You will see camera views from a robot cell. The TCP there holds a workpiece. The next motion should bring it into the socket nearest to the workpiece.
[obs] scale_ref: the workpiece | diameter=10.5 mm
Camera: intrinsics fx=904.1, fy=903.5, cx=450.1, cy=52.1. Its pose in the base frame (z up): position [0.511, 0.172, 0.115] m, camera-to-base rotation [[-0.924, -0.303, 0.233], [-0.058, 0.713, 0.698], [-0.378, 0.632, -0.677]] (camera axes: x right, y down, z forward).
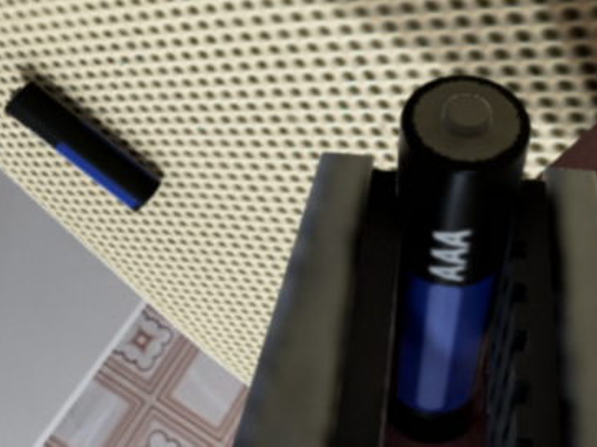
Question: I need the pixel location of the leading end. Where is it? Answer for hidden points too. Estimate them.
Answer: [432, 375]
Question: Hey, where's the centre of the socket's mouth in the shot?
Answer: [431, 388]
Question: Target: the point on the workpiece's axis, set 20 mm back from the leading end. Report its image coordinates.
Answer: [445, 278]
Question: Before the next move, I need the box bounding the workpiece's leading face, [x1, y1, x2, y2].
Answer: [385, 332, 479, 422]
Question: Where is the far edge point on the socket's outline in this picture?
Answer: [445, 339]
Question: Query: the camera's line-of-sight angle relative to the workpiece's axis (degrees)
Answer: 26.6
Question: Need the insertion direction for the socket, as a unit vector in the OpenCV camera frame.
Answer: [-0.14, 0.68, 0.72]
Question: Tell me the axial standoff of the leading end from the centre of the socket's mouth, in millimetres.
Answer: 2.9
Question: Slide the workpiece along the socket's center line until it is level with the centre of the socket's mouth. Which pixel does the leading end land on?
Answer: [429, 386]
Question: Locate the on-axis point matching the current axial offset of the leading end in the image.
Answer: [434, 377]
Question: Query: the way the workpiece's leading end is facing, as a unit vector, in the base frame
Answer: [0.01, 1.00, 0.02]
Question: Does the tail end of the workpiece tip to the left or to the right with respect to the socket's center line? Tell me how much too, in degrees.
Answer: 4.1° left
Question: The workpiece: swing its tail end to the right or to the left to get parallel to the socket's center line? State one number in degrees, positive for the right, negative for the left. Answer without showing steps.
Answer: +4.1
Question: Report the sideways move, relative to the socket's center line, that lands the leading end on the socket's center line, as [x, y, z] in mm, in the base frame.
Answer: [-0.3, 0.0, 0.0]
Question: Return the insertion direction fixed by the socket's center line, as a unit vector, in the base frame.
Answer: [0.09, 1.00, 0.00]
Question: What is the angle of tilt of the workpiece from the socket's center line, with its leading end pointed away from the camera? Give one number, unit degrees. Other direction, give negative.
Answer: -1.4
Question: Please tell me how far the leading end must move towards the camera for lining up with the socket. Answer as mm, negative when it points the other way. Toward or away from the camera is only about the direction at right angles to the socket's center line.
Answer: +0.1
